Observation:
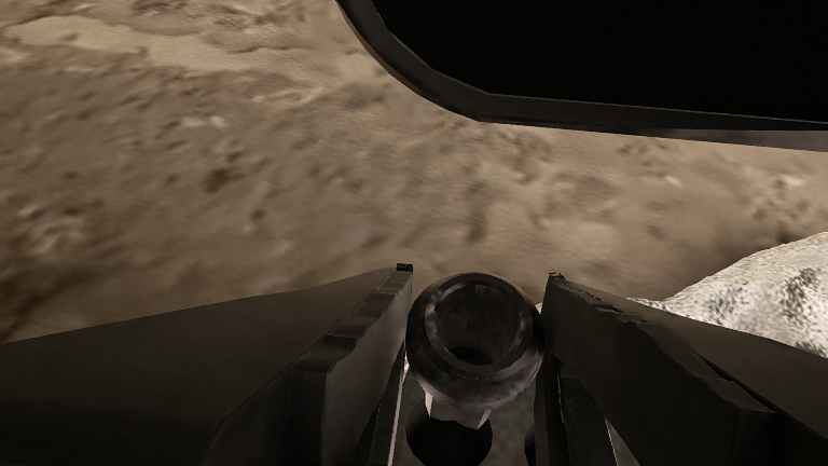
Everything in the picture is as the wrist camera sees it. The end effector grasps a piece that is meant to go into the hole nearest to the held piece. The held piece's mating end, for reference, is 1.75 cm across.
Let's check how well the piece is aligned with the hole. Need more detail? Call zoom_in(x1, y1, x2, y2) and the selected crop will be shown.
zoom_in(300, 186, 580, 466)
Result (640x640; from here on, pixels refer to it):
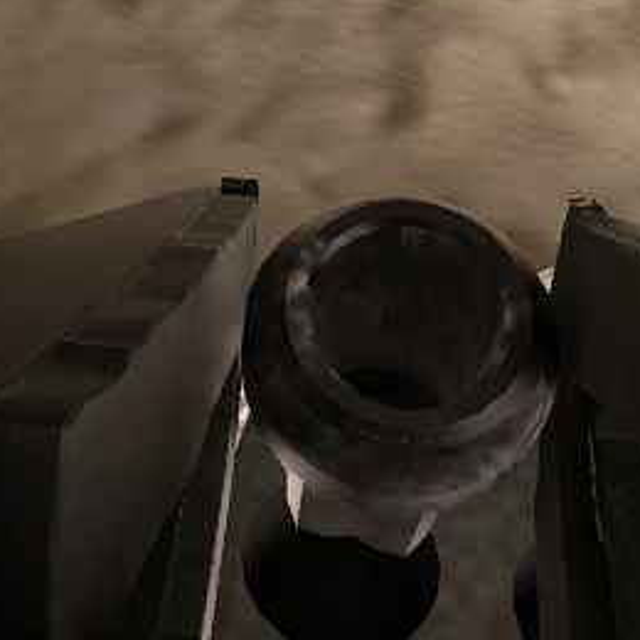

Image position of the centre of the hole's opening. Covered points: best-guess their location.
(340, 561)

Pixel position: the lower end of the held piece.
(371, 452)

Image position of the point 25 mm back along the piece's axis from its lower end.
(403, 329)

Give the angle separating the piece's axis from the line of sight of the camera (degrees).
19°

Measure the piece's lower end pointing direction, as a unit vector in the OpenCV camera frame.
[-0.02, 0.53, 0.85]

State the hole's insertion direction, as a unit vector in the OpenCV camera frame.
[-0.09, 0.71, 0.69]

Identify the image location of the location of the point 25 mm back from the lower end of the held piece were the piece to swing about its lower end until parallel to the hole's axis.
(422, 252)

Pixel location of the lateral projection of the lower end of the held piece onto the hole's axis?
(375, 425)

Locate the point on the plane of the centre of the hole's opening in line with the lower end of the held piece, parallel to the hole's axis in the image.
(336, 587)

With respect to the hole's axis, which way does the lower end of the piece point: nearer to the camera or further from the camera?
Further

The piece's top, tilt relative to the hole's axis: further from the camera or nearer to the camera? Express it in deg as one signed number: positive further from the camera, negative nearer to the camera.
-15

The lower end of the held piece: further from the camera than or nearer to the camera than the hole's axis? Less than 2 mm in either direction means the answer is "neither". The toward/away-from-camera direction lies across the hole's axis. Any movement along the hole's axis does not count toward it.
Nearer

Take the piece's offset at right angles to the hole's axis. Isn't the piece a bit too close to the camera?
Yes

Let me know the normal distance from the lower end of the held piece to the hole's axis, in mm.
3 mm
